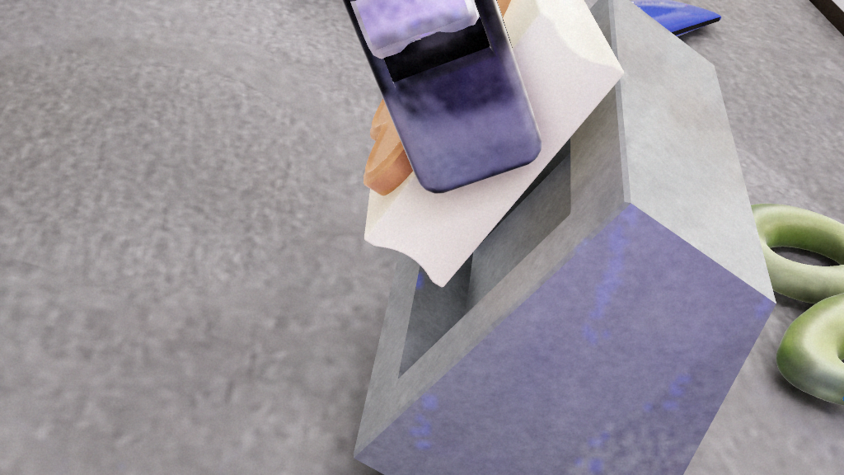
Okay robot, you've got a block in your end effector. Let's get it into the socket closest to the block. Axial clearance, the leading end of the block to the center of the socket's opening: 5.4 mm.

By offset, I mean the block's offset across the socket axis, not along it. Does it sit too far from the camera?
No.

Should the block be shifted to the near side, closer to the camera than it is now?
No

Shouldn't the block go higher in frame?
No

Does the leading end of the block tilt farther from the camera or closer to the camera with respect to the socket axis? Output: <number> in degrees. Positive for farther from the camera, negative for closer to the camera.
0

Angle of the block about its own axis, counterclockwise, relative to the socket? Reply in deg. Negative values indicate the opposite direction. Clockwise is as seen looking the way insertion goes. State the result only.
11
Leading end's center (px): [516, 131]
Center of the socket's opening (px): [486, 218]
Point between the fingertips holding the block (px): [479, 120]
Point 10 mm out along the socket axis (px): [446, 192]
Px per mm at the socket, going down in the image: 5.0
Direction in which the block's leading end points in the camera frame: [0.81, 0.51, 0.27]
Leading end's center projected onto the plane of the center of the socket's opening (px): [538, 146]
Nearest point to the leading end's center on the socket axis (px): [465, 204]
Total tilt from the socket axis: 0 degrees
